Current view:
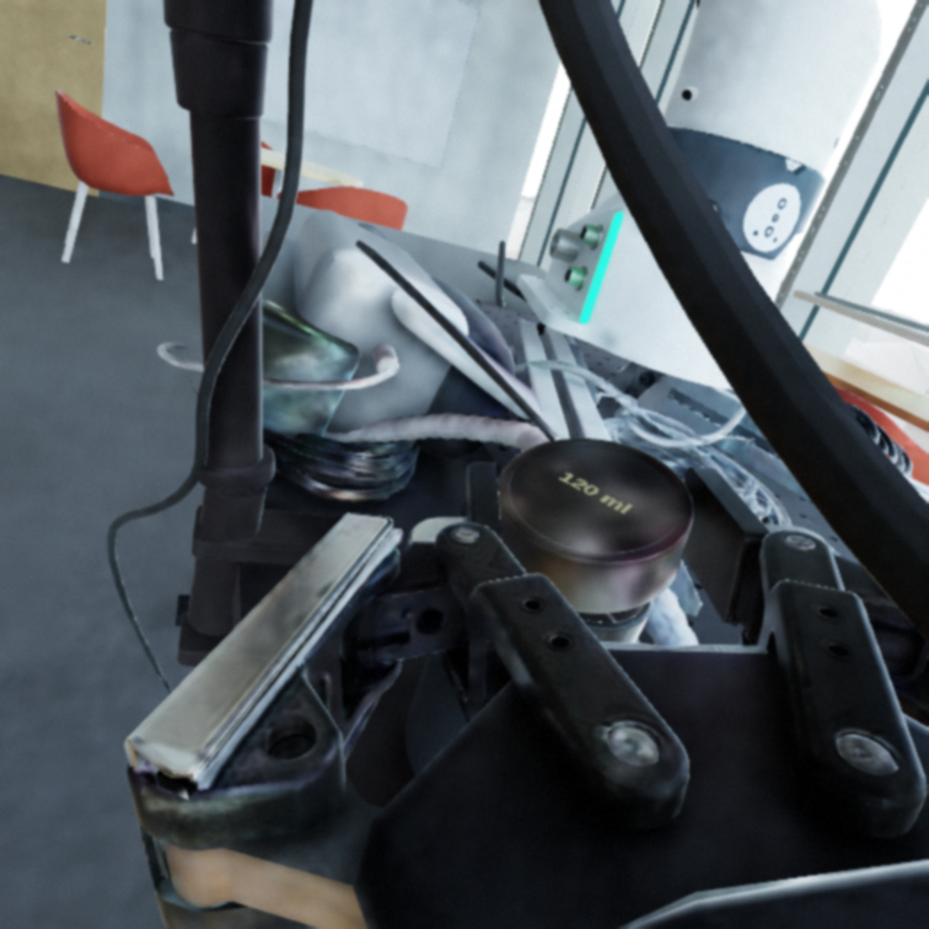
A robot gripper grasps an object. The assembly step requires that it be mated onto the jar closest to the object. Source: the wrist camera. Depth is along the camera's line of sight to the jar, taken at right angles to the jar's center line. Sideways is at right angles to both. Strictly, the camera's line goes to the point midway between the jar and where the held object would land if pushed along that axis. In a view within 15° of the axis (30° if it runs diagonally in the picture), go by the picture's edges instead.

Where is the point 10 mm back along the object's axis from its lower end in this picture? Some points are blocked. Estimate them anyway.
(591, 512)

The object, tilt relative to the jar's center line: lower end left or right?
Right

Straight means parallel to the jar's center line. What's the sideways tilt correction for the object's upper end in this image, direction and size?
Right, 9°

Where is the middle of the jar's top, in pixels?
(572, 567)

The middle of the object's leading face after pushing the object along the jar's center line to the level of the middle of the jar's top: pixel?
(573, 569)

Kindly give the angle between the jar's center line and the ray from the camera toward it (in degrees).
61

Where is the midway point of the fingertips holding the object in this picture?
(586, 494)

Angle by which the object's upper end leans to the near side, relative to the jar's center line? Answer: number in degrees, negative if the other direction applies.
15

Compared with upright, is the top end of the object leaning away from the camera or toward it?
toward

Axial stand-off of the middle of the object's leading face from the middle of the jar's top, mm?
9 mm

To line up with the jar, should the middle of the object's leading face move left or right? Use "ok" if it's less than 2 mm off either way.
ok

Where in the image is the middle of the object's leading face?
(585, 541)
